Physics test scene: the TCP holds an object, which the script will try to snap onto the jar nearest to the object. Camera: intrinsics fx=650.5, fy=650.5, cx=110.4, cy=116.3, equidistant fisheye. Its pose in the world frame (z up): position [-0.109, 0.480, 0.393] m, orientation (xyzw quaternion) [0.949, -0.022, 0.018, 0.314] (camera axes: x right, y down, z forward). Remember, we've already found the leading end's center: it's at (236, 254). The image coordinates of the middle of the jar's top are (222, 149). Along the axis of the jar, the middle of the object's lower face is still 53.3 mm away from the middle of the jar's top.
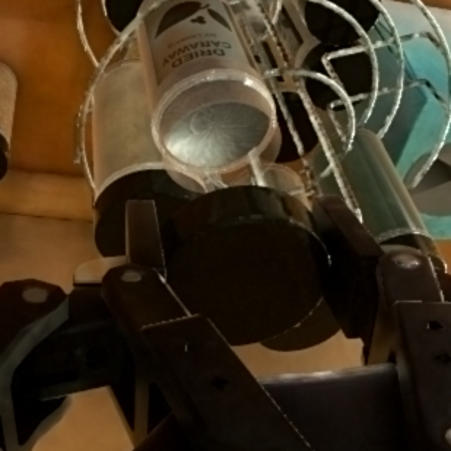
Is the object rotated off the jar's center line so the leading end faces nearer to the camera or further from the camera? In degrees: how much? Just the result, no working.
further, 8°
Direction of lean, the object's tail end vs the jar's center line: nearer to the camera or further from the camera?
nearer
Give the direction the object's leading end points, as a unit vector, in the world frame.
[0.03, -0.13, -0.99]
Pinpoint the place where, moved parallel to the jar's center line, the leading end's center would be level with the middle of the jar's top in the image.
(204, 128)
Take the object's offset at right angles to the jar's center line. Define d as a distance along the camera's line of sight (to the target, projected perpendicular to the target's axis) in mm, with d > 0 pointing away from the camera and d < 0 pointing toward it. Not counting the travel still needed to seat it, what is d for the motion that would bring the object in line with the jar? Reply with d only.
10.9
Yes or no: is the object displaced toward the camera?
Yes
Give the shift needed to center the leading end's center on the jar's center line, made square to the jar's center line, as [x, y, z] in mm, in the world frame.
[6.7, -9.4, 0.0]
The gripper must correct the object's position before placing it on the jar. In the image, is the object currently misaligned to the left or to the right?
To the left
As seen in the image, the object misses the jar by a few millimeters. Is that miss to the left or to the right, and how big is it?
To the left, 3.9 mm
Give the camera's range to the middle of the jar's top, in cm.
21.4 cm
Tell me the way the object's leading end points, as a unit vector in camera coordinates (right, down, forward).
[-0.01, -0.48, 0.88]
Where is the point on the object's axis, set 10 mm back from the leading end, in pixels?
(242, 281)
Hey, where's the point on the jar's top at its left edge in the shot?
(163, 165)
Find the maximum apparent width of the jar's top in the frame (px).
122 px
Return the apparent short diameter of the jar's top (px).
92 px
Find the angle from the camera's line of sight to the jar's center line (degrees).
41°
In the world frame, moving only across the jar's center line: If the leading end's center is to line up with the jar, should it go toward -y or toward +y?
-y
